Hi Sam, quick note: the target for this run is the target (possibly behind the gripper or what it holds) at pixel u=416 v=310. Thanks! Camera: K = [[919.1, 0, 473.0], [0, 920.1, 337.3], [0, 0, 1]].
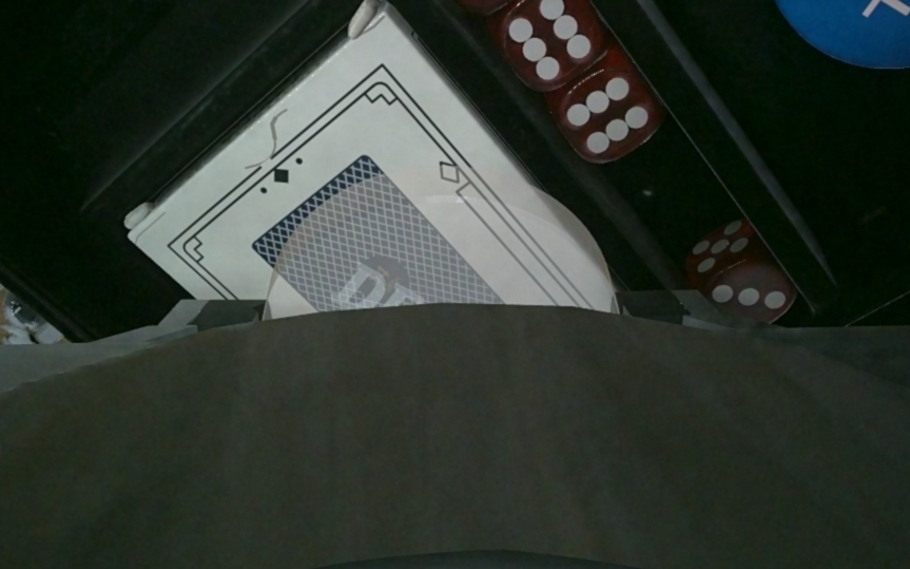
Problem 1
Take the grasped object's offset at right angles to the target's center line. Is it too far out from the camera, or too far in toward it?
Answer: Too far in toward the camera, 3.8 mm.
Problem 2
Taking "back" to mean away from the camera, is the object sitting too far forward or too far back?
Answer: too far forward
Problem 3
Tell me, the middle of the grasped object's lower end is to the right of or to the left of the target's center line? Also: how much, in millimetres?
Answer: Right, 4.7 mm
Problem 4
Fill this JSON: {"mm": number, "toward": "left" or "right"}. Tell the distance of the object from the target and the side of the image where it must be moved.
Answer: {"mm": 4.7, "toward": "left"}
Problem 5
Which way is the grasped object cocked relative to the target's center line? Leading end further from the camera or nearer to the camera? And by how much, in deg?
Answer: Nearer, 4°
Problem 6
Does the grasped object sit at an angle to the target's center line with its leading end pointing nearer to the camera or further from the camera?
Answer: Nearer
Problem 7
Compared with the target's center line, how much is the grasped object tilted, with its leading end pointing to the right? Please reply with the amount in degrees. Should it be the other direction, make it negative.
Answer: -7
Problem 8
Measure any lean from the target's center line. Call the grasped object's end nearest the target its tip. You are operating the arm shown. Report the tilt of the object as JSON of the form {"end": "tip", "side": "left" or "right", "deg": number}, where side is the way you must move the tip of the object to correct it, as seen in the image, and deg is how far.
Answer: {"end": "tip", "side": "right", "deg": 7}
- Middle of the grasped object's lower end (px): [441, 315]
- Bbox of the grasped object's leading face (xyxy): [268, 164, 611, 435]
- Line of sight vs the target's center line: 33°
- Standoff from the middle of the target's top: 5.9 mm
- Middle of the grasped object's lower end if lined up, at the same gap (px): [412, 327]
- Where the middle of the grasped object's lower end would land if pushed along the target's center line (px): [444, 298]
